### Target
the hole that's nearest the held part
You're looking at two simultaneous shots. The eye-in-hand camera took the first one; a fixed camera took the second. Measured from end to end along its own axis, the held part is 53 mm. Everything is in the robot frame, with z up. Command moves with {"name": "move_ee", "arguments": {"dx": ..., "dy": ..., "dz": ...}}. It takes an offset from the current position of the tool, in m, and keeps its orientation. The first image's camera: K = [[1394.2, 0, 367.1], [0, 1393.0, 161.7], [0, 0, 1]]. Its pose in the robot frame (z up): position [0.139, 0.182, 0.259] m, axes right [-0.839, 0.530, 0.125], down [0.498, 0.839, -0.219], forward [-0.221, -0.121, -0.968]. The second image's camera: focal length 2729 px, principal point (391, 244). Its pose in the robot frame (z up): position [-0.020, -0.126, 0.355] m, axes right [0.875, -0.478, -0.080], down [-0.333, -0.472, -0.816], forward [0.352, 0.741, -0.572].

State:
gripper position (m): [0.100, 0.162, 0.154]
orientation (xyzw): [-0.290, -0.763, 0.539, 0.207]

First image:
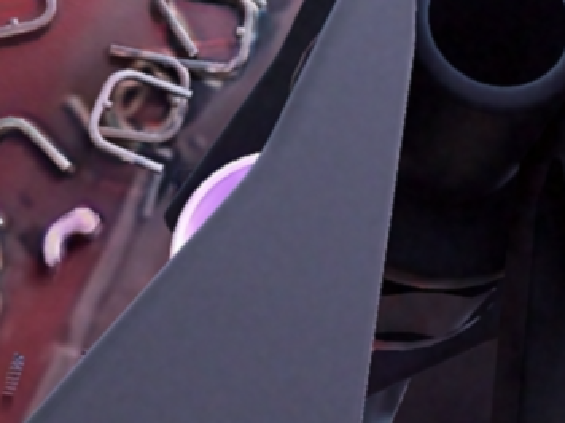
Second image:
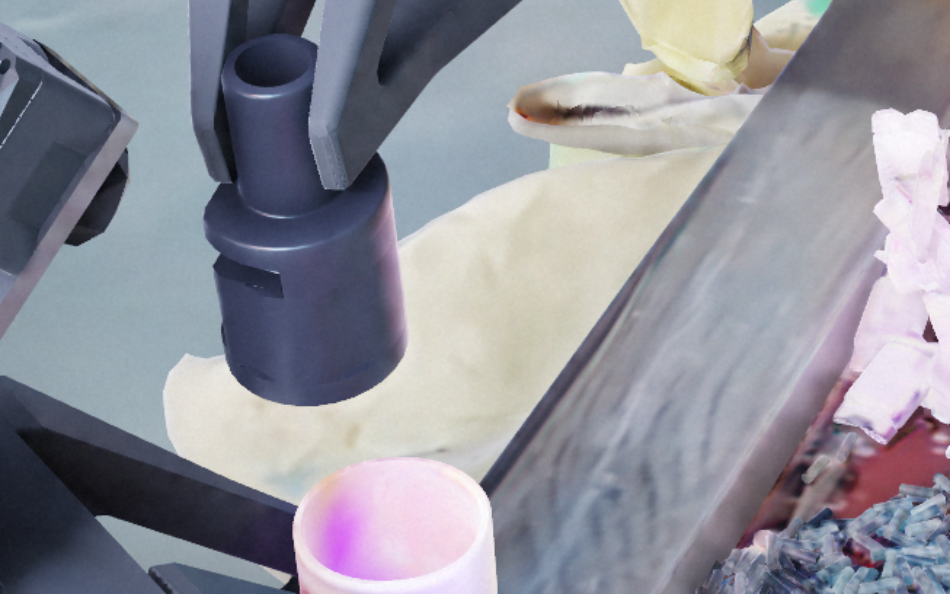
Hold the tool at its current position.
{"name": "move_ee", "arguments": {"dx": 0.000, "dy": 0.000, "dz": 0.000}}
